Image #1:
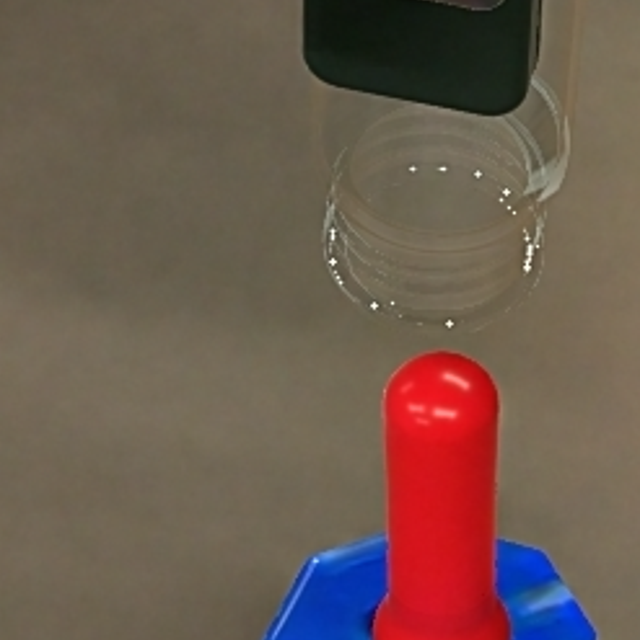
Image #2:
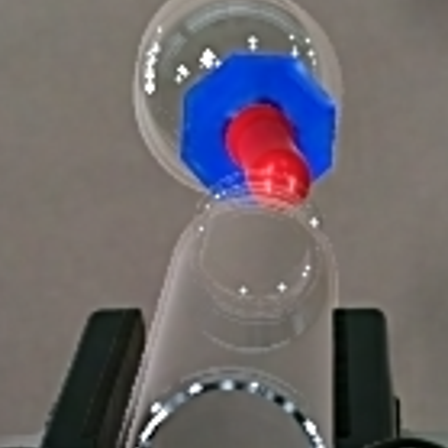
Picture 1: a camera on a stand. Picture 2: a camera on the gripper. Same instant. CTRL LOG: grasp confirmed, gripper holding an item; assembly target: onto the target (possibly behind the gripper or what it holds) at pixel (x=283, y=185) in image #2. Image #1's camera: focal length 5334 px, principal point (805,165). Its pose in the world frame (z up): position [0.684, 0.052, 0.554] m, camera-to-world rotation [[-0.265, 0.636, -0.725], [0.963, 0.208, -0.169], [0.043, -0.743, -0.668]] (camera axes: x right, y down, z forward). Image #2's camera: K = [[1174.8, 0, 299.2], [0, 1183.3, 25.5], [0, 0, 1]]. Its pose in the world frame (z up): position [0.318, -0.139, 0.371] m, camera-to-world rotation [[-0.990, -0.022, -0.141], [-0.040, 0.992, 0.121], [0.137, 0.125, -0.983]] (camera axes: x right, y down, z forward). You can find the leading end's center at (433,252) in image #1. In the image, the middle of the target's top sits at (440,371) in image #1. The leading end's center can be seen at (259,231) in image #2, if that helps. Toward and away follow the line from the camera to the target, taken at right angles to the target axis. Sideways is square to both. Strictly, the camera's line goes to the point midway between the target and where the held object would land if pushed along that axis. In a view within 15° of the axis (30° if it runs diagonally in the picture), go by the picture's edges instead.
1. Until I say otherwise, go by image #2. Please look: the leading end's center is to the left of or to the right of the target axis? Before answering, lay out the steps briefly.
Leading end at (259,231), target at (283,185)
Gap along the axis ≈ 24.6 mm
Pushed straight on, it lands at (246,193)
Its miss has a component of 37.4 px left
Scale that way ≈ 5.12 px/mm
Offset = 37.4 / 5.12 = 7.3 mm
Final answer: Left
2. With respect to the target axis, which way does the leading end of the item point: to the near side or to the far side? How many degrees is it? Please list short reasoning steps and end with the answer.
Leading end at (259,231)
50 mm back along its center line: (241,376)
If it were straight, that would be at (297,342)
The difference has a component of 10.4 px to the far side
At about 7.1 px/mm, that's 10.4 / 7.1 = 1.5 mm
Its back end leans asin(1.5 / 50) = 2° that way, so its leading end points to the near side
Final answer: 2 deg to the near side
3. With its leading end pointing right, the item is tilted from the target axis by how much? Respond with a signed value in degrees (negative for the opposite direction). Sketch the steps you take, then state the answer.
Leading end at (259,231)
50 mm back along its center line: (241,376)
If it were straight, that would be at (297,342)
The difference has a component of 65.4 px left
At about 7.55 px/mm, that's 65.4 / 7.55 = 8.7 mm
Its back end leans asin(8.7 / 50) = 10° that way, so its leading end points right
Final answer: 10
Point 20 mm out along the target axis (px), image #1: (440,237)
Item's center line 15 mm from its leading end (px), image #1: (439,164)
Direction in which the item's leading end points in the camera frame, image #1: [-0.10, 0.62, 0.78]
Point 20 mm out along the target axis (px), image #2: (296,214)
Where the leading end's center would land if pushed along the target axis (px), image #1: (433,419)
